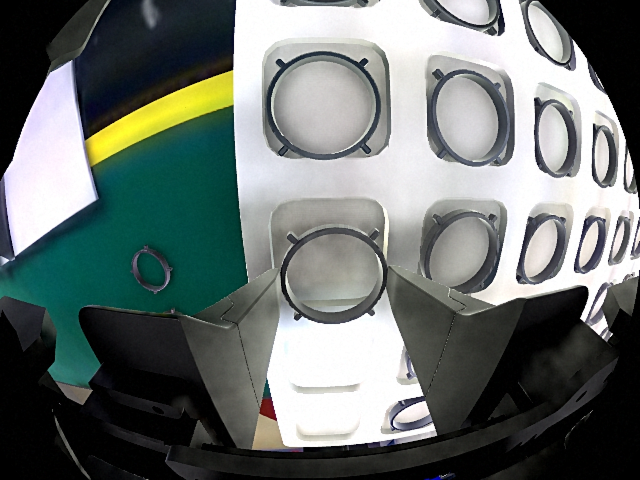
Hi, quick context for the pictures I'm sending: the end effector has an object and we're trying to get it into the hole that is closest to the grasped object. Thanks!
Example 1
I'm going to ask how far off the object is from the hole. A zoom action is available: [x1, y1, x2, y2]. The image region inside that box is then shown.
[210, 150, 470, 410]
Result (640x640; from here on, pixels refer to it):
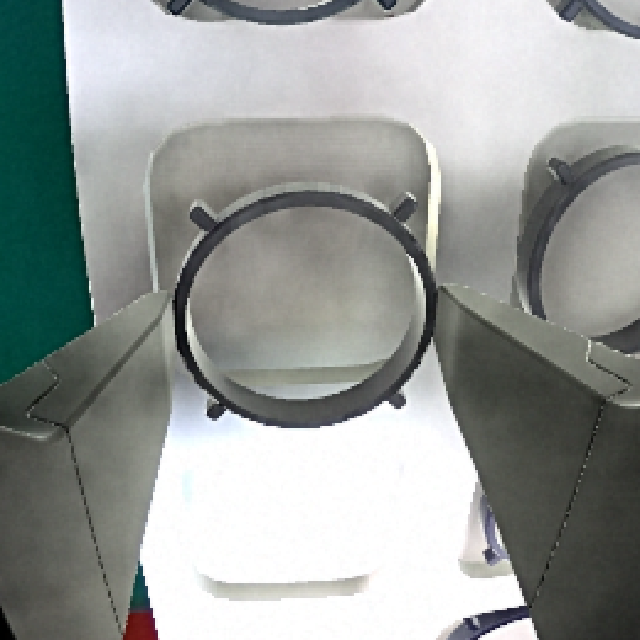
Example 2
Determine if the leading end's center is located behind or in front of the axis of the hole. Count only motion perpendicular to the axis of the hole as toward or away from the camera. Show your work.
Leading end at [303, 304], hole at [294, 262]
Gap along the axis ≈ 1.9 mm
Pushed straight in, it lands at [302, 299]
Its miss has a component of 38.5 px away from the viewer
Scale that way ≈ 5.01 px/mm
Offset = 38.5 / 5.01 = 7.7 mm
Answer: behind
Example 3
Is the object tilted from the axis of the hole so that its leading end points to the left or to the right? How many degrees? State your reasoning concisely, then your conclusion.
Leading end at [303, 304]
10 mm back along its center line: [309, 329]
If it were straight, that would be at [309, 330]
The difference has a component of 0.4 px to the right
At about 5.98 px/mm, that's 0.4 / 5.98 = 0.1 mm
Its back end leans asin(0.1 / 10) = 1° that way, so its leading end points to the left
Answer: 1° left
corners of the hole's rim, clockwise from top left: [138, 120], [444, 114], [424, 377], [162, 389]
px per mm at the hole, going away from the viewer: 5.1
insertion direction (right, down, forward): [-0.04, -0.32, 0.95]
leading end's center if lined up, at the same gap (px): [295, 266]
